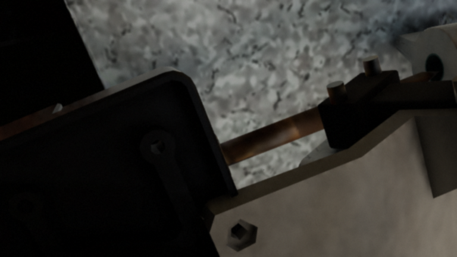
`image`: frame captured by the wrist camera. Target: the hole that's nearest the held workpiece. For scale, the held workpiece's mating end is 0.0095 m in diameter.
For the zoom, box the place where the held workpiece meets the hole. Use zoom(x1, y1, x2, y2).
zoom(357, 20, 457, 120)
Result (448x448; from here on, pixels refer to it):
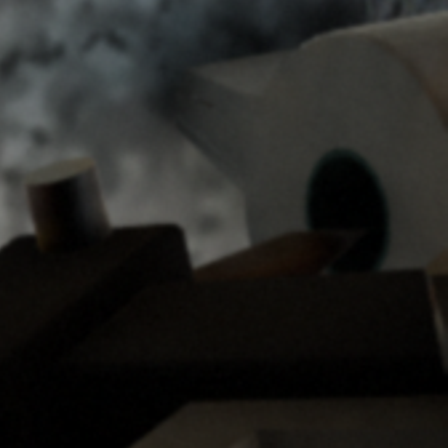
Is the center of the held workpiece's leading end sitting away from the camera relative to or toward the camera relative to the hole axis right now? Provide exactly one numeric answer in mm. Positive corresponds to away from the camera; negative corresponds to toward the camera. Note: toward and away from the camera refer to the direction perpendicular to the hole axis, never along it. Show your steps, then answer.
Leading end at [369, 229], hole at [346, 217]
Gap along the axis ≈ 1.3 mm
Pushed straight in, it lands at [383, 227]
Its miss has a component of 34.5 px toward the camera
Scale that way ≈ 6.7 px/mm
Offset = 34.5 / 6.7 = 5.1 mm
=> -5.1
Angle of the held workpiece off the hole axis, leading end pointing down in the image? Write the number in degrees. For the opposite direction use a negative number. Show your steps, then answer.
Leading end at [369, 229]
10 mm back along its center line: [268, 269]
If it were straight, that would be at [266, 249]
The difference has a component of 19.3 px down in the image
At about 11.13 px/mm, that's 19.3 / 11.13 = 1.7 mm
Its tail end leans asin(1.7 / 10) = 10° that way, so its leading end points up in the image
=> -10
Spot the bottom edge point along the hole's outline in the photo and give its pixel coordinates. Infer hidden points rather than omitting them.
[356, 278]
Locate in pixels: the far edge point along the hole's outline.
[310, 224]
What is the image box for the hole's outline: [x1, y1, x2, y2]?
[309, 156, 385, 278]
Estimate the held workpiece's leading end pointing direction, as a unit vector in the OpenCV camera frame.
[0.93, -0.36, 0.04]
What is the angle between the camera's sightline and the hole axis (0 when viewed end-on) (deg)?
57
